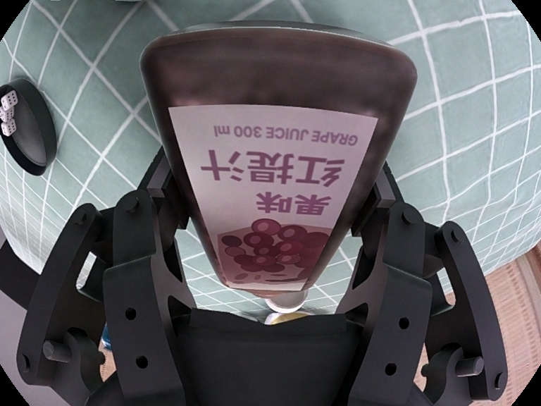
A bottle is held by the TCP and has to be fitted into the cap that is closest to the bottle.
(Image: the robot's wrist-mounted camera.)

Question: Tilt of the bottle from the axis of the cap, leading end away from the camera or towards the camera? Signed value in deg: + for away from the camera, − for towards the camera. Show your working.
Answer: If it were straight, the bottle would be seen about 26° from end-on
It's seen about 20° from end-on
Its rear end leans 26 - 20 = 6° towards the camera, so its leading end points away from the camera
=> 6
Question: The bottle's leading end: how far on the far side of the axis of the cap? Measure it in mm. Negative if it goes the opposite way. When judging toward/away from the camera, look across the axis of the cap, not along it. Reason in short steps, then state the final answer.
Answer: Leading end at (266, 276), cap at (286, 287)
Gap along the axis ≈ 26.3 mm
Pushed straight in, it lands at (265, 289)
Its miss has a component of 5.4 px towards the camera
Scale that way ≈ 1.02 px/mm
Offset = 5.4 / 1.02 = 5.3 mm
=> -5.3
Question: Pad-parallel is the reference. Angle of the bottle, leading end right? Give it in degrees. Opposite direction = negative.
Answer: 0
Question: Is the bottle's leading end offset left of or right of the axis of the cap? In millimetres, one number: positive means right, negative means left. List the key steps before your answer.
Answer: Leading end at (266, 276), cap at (286, 287)
Gap along the axis ≈ 26.3 mm
Pushed straight in, it lands at (265, 289)
Its miss has a component of 20.3 px left
Scale that way ≈ 1.13 px/mm
Offset = 20.3 / 1.13 = 18.0 mm
=> -18.0
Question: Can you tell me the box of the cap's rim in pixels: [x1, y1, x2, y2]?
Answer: [265, 270, 306, 307]
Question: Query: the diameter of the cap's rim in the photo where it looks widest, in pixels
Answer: 41 px
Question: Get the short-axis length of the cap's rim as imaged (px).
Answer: 37 px
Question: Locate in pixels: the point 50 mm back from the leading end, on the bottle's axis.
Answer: (267, 247)
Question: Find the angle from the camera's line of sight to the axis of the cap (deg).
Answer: 24°
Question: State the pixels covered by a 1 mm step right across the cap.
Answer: 1.1
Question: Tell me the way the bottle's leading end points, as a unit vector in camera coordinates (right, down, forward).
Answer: [-0.03, 0.63, 0.78]
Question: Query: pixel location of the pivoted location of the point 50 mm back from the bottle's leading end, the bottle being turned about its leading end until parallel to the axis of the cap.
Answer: (269, 239)
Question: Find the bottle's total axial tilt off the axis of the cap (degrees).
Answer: 6°
